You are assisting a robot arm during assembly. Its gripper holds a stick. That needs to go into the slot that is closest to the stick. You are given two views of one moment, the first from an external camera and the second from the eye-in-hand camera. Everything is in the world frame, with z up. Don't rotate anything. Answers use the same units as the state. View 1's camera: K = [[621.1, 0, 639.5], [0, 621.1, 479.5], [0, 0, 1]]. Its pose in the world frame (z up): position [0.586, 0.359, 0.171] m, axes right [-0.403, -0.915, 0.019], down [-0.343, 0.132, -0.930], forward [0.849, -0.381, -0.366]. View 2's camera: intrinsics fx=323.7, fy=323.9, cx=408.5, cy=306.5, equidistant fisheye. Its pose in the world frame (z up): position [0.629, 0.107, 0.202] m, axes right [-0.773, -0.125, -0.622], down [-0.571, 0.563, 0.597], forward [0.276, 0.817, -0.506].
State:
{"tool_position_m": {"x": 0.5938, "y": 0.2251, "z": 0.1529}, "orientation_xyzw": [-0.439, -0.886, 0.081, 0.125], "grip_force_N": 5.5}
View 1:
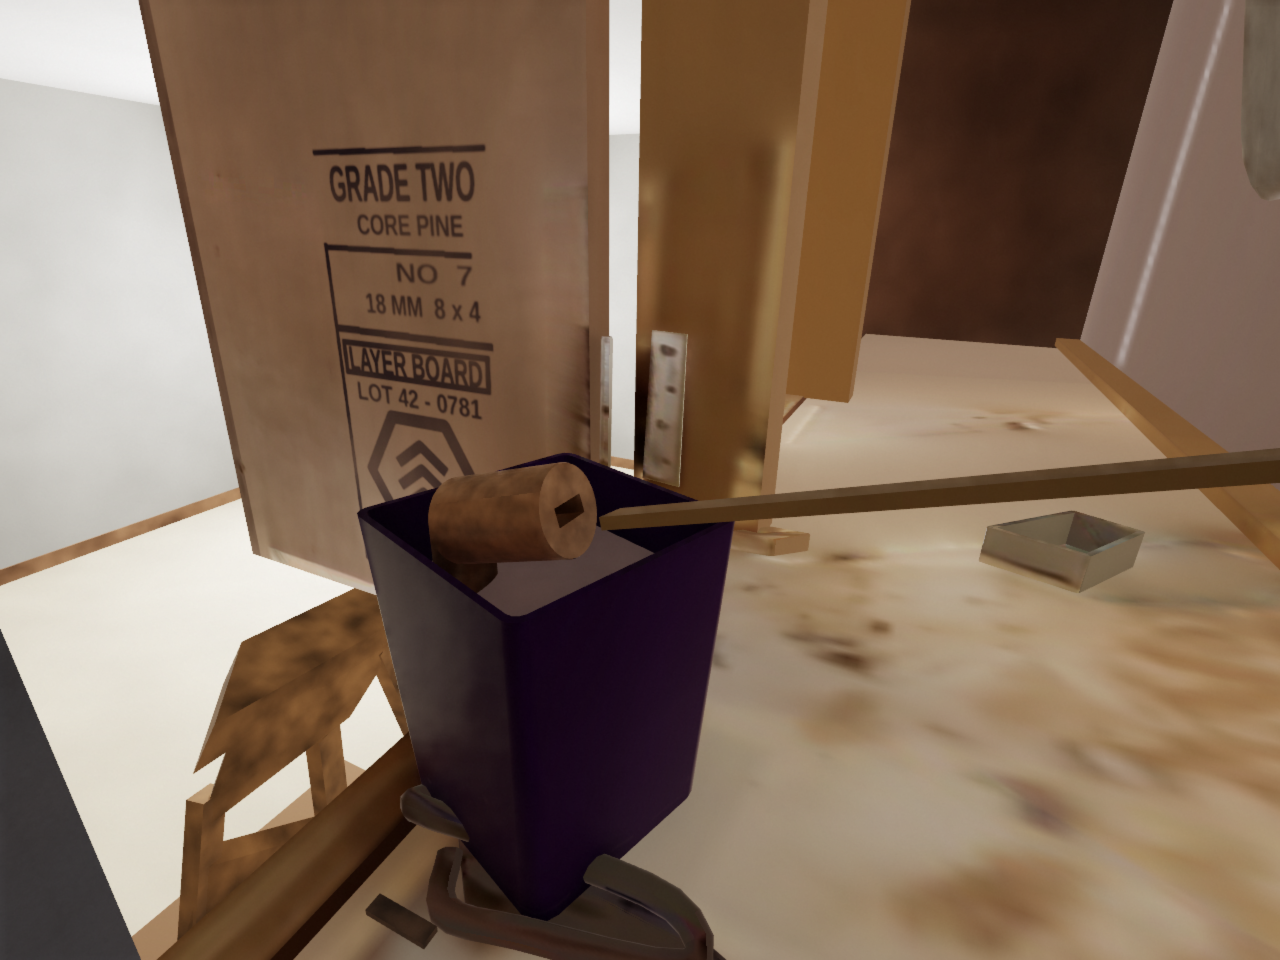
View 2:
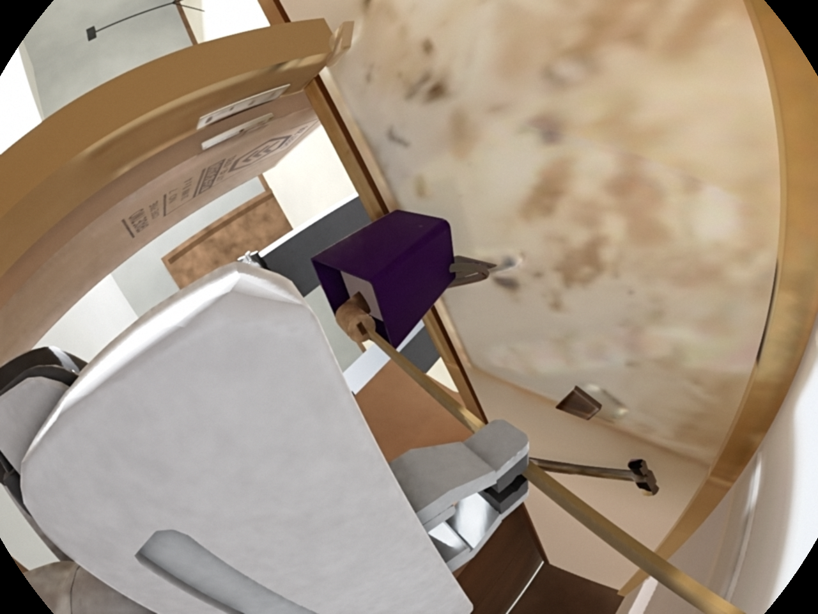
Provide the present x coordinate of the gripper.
0.5938
